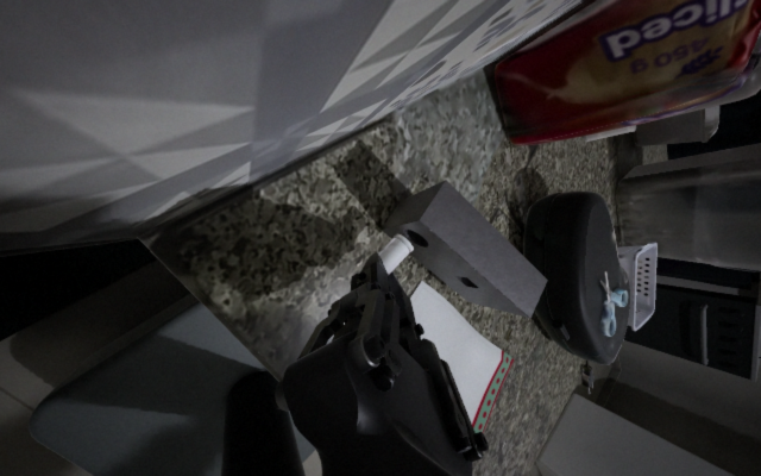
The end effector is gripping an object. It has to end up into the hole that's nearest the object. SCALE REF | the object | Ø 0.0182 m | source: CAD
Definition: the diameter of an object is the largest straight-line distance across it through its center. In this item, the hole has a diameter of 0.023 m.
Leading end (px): [405, 241]
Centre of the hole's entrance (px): [415, 238]
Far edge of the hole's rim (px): [413, 242]
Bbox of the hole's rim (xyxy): [403, 229, 428, 247]
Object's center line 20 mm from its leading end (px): [387, 259]
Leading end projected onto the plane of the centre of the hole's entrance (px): [409, 234]

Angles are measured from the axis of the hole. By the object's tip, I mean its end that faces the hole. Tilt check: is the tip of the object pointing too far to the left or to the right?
right

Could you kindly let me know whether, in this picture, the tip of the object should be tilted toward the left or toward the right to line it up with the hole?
The tip should be tilted toward the left.

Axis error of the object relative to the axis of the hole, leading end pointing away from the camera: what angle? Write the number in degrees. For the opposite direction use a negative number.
-3

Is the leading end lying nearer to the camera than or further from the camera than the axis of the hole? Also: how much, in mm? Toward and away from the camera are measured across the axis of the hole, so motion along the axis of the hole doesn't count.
Can't tell exactly from this view: somewhere between 2.0 mm nearer and 10.0 mm further. I'd look again from closer, or from another side.

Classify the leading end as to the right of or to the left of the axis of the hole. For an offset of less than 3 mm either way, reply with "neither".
Left

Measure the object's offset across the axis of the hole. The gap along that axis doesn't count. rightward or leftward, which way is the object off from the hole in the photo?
leftward
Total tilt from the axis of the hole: 10°
